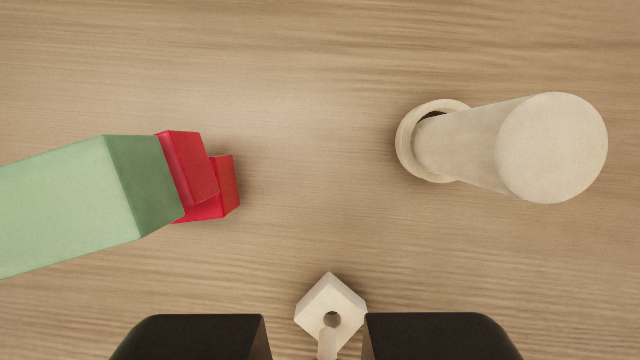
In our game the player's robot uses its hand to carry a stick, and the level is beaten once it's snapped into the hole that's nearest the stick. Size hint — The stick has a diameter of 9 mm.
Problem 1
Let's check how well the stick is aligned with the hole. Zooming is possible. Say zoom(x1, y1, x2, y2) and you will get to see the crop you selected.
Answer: zoom(270, 260, 370, 360)
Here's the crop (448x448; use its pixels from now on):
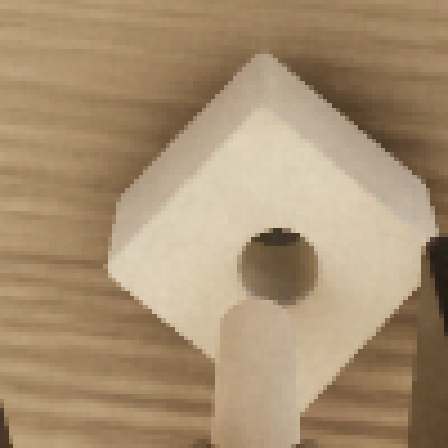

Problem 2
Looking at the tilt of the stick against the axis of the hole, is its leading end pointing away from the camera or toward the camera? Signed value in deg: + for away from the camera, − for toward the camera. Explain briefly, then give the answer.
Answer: If it were straight, the stick would be seen about 33° from end-on
It's seen about 33° from end-on
Its tail end leans 33 - 33 = 0°
=> 0

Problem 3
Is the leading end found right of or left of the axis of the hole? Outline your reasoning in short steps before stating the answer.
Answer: Leading end at (257, 332), hole at (279, 269)
Gap along the axis ≈ 7.5 mm
Pushed straight in, it lands at (257, 294)
Its miss has a component of 22.4 px left
Scale that way ≈ 8.37 px/mm
Offset = 22.4 / 8.37 = 2.7 mm
=> left

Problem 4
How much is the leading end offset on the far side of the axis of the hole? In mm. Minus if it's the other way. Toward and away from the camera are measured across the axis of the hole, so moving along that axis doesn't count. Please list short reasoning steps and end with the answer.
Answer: Leading end at (257, 332), hole at (279, 269)
Gap along the axis ≈ 7.5 mm
Pushed straight in, it lands at (257, 294)
Its miss has a component of 25.6 px away from the camera
Scale that way ≈ 7.83 px/mm
Offset = 25.6 / 7.83 = 3.3 mm
=> 3.3
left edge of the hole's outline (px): (239, 269)
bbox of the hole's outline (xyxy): [239, 231, 319, 305]
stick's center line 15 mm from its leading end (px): (256, 419)
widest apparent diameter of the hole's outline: 79 px
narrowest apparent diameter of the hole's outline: 74 px
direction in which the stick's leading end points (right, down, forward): [0.03, -0.12, 0.99]
